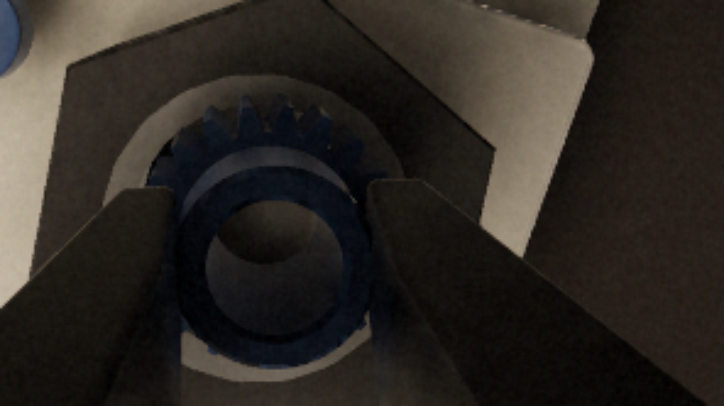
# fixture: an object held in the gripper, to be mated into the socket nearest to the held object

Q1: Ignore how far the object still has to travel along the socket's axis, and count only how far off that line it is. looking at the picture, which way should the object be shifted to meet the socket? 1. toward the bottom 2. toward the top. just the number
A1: 1
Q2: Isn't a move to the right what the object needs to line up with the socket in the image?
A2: No
